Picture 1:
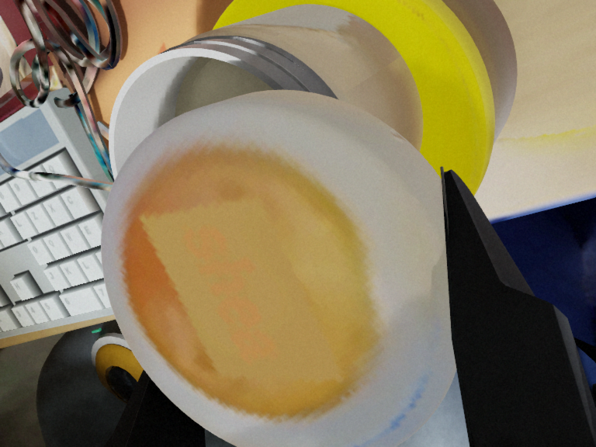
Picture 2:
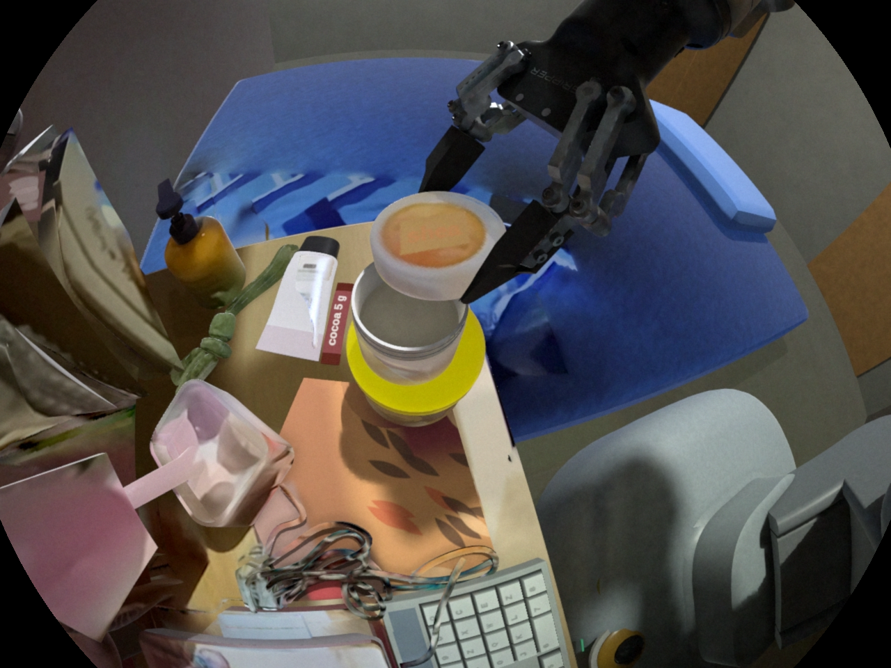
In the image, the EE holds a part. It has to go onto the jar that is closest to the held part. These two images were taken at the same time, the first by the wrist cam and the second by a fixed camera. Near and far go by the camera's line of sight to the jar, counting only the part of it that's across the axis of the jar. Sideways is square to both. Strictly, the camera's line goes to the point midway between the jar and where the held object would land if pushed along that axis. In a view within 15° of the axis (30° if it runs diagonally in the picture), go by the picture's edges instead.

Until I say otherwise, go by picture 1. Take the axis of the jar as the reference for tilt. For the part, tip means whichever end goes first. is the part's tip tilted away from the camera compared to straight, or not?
yes
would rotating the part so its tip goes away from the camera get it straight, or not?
no
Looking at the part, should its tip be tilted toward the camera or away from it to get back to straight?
toward
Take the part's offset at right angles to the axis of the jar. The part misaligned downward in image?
Yes
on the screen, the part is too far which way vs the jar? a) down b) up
a
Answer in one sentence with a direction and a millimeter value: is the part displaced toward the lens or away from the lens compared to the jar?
It is displaced 12.8 mm toward the lens.
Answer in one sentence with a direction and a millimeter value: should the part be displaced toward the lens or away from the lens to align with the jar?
It should be displaced 12.8 mm away from the lens.
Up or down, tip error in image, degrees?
Down 2°
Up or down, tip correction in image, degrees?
Up 2°
